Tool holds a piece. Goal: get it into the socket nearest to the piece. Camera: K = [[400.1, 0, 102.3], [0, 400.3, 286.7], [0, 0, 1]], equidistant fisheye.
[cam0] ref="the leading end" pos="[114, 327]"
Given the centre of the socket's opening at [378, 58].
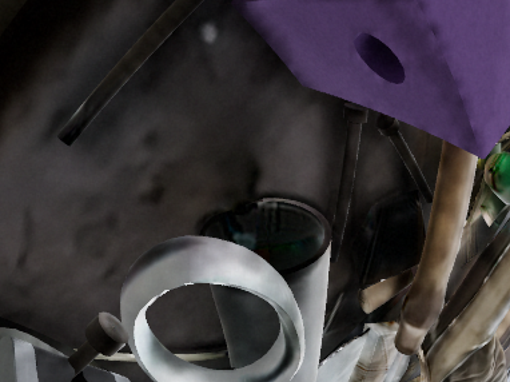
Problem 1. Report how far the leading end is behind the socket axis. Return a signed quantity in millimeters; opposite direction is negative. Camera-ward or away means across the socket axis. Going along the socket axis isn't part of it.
-1.9
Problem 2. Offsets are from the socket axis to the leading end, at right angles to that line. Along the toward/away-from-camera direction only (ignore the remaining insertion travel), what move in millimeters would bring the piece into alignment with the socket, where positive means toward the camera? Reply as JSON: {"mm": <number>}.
{"mm": -1.9}
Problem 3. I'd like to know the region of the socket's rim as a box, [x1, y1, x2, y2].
[353, 32, 405, 84]
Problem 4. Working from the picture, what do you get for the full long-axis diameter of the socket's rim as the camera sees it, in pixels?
67
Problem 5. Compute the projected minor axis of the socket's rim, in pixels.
27
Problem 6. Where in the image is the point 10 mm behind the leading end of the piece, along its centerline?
[82, 357]
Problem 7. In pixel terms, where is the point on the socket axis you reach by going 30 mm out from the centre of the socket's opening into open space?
[273, 170]
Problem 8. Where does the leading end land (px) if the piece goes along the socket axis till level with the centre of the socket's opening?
[381, 54]
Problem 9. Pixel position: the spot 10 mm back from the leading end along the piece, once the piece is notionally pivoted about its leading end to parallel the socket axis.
[82, 358]
